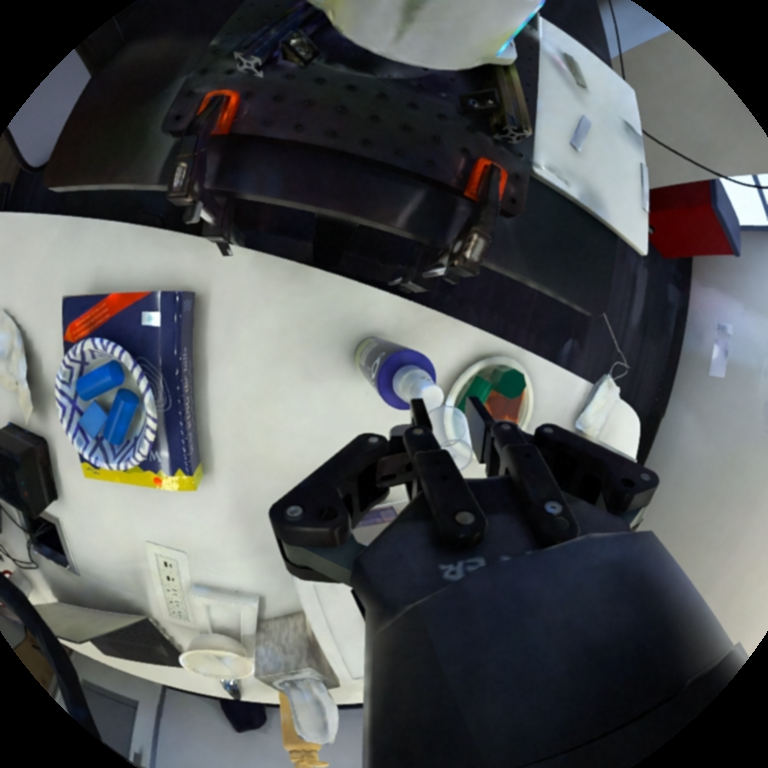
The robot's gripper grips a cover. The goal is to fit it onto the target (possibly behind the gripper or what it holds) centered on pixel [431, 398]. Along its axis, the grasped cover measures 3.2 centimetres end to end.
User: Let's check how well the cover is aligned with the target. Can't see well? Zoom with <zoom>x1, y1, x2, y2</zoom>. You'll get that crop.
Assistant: <zoom>350, 310, 500, 460</zoom>
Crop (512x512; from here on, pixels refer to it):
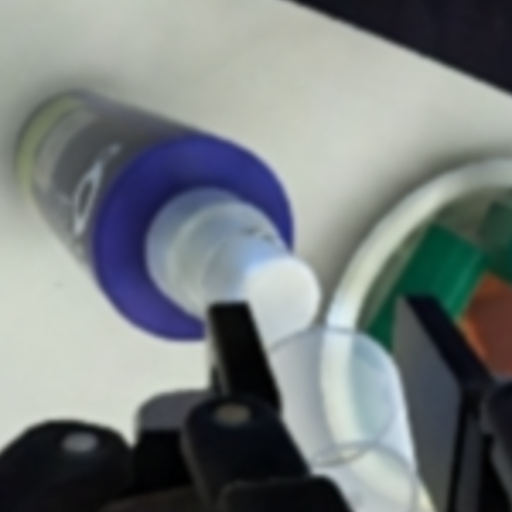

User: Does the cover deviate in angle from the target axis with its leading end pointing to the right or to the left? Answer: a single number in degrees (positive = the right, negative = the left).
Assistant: 15

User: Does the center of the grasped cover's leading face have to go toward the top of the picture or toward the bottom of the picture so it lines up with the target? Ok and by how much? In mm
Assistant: up, 5 mm

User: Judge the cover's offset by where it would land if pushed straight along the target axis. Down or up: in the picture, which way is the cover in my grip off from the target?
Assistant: down

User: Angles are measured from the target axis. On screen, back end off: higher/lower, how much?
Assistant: Lower, 5°

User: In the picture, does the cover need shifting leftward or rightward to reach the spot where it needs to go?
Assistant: It needs shifting rightward.

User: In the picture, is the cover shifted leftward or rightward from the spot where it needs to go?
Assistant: It's shifted leftward.
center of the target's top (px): (279, 302)
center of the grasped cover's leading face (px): (321, 398)
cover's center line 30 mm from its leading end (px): (352, 496)
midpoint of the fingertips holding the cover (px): (318, 350)
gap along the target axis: 36 mm
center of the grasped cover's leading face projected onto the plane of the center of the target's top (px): (245, 331)
